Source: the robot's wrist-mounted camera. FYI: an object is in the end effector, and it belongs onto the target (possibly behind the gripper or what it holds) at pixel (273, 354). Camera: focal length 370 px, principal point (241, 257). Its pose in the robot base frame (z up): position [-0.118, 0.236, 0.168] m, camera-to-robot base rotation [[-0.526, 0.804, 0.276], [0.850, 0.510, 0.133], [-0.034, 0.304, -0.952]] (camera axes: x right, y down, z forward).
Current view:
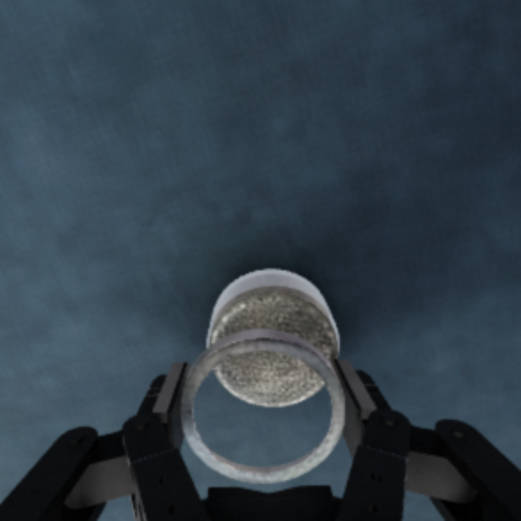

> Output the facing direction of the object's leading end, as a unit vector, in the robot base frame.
[0.08, 0.02, -1.00]

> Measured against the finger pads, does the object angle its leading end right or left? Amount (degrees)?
0.0 degrees

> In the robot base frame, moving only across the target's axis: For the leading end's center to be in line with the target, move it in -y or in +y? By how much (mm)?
-y, 1.2 mm

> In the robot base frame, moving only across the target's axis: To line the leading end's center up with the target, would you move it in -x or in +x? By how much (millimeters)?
-x, 11.5 mm

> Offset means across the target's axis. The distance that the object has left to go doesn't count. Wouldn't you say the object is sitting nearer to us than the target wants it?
No

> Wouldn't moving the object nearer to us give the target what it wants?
Yes

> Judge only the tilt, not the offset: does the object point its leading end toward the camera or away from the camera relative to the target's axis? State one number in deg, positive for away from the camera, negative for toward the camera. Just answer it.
4.6

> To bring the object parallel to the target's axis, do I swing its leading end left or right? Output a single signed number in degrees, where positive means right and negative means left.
1.5

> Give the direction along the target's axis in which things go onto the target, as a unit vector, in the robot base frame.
[0.00, 0.00, -1.00]

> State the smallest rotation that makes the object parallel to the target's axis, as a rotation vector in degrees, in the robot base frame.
[-1, 5, 0]
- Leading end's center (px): (261, 402)
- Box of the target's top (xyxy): [209, 295, 338, 408]
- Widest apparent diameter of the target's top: 130 px
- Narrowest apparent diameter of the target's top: 113 px
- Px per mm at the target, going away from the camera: 2.0
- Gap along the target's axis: 17.6 mm
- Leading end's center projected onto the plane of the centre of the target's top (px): (261, 375)
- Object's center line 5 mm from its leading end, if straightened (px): (261, 411)
